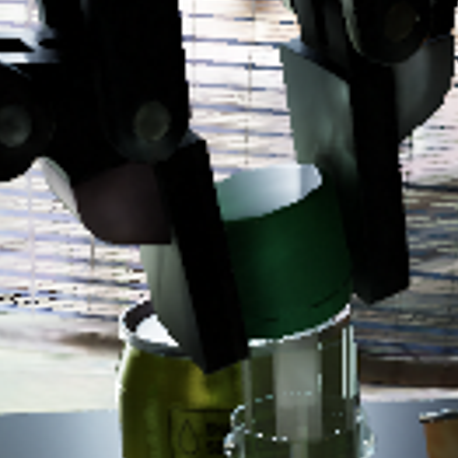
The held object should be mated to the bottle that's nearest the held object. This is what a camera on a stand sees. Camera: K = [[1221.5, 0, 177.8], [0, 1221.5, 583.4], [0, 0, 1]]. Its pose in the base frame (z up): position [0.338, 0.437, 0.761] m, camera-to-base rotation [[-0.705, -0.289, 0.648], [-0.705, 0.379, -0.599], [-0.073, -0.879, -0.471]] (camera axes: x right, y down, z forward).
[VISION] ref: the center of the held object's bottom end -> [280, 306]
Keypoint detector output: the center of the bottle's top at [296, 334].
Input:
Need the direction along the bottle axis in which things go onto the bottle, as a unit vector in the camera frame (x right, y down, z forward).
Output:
[0.07, 0.88, 0.47]
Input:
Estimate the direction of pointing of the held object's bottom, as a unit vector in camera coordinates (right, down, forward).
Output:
[0.25, 0.78, 0.58]
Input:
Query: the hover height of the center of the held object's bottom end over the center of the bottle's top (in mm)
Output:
6 mm
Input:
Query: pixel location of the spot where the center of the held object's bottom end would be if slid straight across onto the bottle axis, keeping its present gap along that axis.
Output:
[295, 299]
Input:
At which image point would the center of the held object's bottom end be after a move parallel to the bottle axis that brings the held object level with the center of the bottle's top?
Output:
[281, 341]
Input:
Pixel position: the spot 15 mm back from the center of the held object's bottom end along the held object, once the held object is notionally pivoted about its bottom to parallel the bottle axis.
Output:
[276, 213]
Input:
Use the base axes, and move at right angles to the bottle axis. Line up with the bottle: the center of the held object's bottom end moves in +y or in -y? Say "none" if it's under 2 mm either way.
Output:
-y
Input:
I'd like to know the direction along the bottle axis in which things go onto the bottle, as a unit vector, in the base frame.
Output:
[0.00, 0.00, -1.00]
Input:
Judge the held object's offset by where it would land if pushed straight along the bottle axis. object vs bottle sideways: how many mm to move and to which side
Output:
3 mm, right
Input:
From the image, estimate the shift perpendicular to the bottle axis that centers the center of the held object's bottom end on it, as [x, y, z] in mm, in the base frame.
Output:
[0.3, -4.3, 0.0]
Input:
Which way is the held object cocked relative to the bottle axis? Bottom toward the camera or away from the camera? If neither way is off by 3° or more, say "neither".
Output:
away
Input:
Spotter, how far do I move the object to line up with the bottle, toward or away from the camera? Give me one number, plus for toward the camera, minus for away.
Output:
-3 mm
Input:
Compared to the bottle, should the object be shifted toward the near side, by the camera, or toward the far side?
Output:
Toward the far side, 3 mm.
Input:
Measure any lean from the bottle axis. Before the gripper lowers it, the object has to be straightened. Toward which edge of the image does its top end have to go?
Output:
Right
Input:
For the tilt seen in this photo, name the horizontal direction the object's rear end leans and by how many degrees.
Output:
Left, 10°
